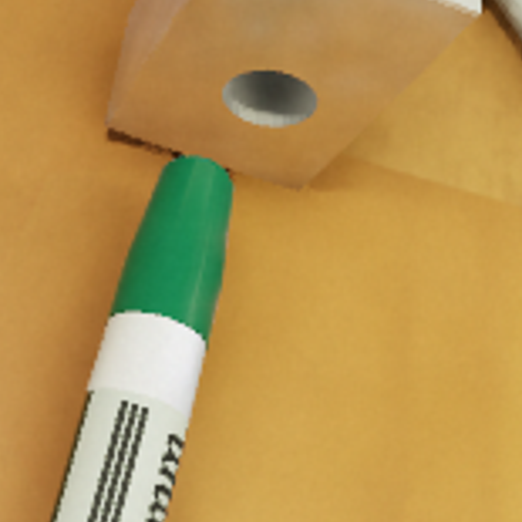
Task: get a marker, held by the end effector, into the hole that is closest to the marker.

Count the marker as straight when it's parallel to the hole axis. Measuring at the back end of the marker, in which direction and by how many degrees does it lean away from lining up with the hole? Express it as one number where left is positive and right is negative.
+6°

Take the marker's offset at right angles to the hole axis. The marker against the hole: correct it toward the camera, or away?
toward the camera

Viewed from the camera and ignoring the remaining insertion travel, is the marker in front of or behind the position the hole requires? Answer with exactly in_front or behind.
behind

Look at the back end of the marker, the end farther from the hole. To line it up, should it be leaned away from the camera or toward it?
Away

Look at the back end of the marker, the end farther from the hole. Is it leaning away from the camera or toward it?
Toward it

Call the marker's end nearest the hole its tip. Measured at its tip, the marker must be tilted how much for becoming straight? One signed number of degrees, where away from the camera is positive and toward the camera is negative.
-2°

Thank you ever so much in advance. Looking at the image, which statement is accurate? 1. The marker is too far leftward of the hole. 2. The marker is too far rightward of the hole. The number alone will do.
1

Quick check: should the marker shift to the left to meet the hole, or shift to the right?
It should shift to the right.

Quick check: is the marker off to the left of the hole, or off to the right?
It's off to the left.
